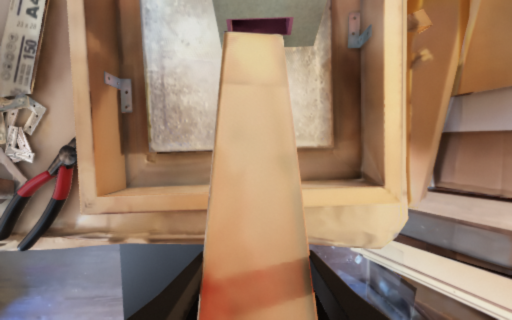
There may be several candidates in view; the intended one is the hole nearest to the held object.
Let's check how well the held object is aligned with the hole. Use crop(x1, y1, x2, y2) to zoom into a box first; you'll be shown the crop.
crop(120, 0, 380, 260)
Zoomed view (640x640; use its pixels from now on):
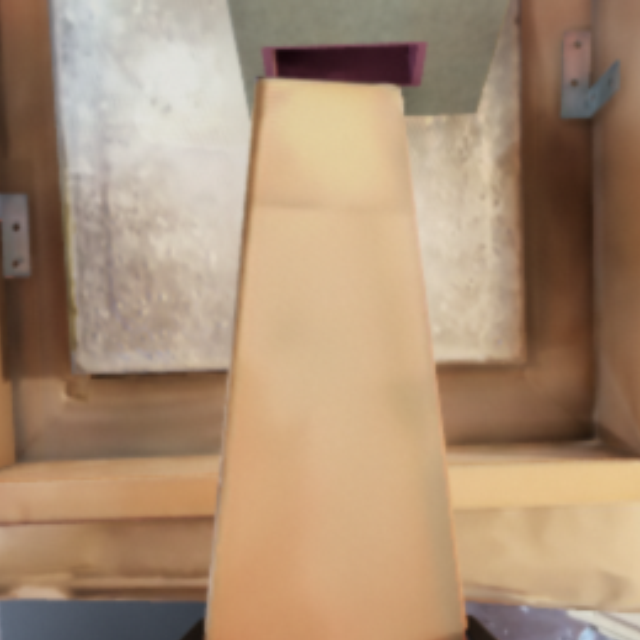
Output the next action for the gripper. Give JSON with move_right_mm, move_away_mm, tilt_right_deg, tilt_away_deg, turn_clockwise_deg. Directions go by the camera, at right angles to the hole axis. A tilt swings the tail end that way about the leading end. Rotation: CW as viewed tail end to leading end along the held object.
{"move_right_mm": 6.3, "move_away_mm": -1.5, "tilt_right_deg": 0, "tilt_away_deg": 15, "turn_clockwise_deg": -5}
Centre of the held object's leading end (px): (327, 101)
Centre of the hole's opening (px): (344, 67)
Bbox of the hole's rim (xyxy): [270, 44, 418, 89]
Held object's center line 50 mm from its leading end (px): (330, 199)
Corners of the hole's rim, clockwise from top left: (270, 49), (418, 44), (412, 84), (276, 89)
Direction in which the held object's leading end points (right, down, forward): [-0.03, -0.84, 0.54]
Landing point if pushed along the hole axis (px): (326, 72)
